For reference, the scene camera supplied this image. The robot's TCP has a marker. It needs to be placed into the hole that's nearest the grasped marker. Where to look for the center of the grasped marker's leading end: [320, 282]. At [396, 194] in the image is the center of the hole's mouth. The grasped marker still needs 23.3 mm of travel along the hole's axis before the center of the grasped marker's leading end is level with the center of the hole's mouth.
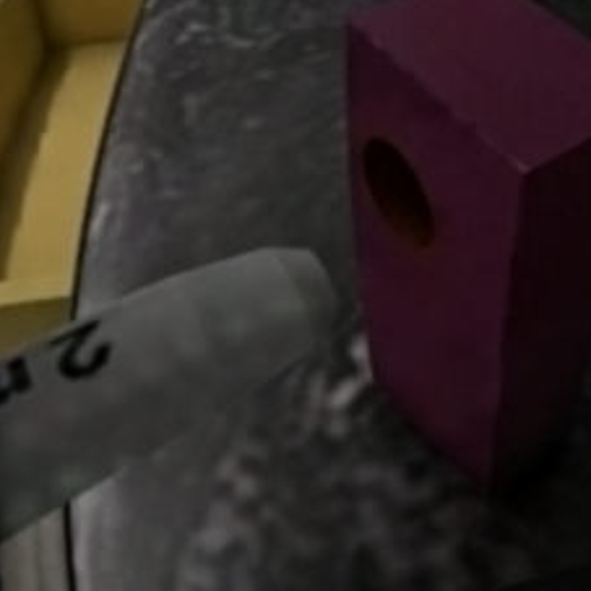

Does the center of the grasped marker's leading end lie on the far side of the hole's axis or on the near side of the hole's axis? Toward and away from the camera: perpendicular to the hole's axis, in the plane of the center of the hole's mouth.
near side
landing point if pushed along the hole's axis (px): [441, 211]
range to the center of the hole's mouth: 12.8 cm
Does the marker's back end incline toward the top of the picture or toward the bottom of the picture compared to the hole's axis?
up
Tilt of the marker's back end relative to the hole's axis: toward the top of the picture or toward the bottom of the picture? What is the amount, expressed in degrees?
5 degrees up
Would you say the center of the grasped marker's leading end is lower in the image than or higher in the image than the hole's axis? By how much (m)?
0.0060 m lower
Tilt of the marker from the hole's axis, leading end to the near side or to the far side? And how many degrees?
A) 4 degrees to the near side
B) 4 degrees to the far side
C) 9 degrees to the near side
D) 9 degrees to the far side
B
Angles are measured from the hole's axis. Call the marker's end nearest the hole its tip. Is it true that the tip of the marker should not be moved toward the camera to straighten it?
No
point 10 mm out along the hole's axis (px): [349, 220]
